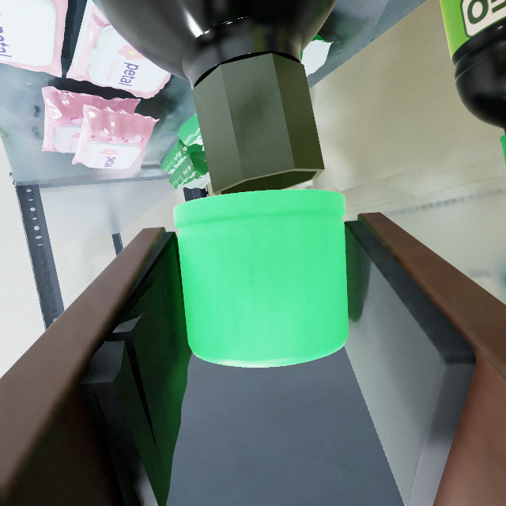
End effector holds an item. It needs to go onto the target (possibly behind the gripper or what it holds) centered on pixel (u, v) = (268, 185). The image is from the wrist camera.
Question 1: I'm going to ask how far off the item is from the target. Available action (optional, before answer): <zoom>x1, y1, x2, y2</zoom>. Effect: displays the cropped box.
<zoom>50, 80, 360, 390</zoom>
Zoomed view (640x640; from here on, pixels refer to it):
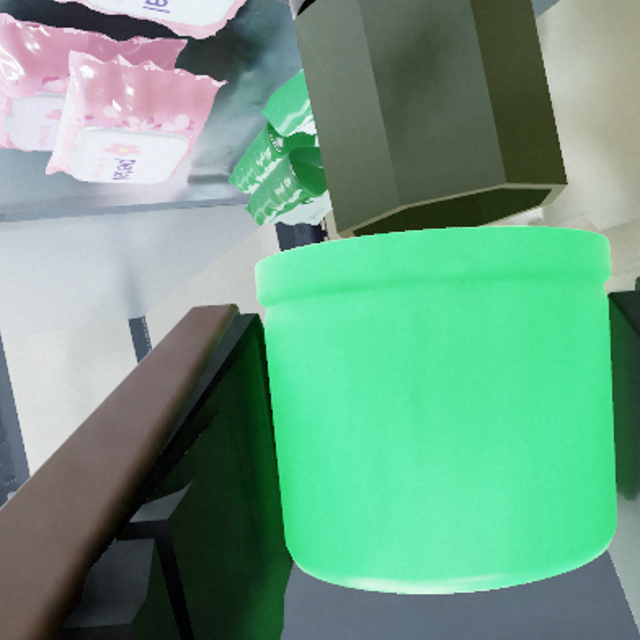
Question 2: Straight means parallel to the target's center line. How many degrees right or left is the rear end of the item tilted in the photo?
8° left.
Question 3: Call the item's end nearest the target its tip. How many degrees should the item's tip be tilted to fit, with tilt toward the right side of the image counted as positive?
-8°
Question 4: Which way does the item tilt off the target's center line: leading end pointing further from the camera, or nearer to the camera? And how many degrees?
Further, 1°
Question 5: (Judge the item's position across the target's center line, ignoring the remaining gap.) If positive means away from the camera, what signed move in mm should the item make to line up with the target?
+12.4 mm
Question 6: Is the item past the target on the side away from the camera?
No
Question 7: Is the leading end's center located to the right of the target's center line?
No
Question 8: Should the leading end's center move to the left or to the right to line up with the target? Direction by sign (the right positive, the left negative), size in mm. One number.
2.7
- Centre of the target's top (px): (451, 218)
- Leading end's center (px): (431, 257)
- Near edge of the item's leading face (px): (420, 229)
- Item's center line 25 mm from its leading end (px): (450, 539)
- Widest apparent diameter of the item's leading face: 355 px
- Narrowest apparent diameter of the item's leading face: 47 px
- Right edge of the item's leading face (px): (605, 243)
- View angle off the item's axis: 83°
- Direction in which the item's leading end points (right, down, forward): [-0.07, -1.00, -0.02]
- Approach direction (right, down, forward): [-0.20, -0.98, -0.03]
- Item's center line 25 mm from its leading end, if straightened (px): (488, 533)
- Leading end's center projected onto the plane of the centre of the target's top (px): (419, 202)
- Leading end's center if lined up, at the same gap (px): (461, 263)
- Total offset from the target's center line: 12.7 mm
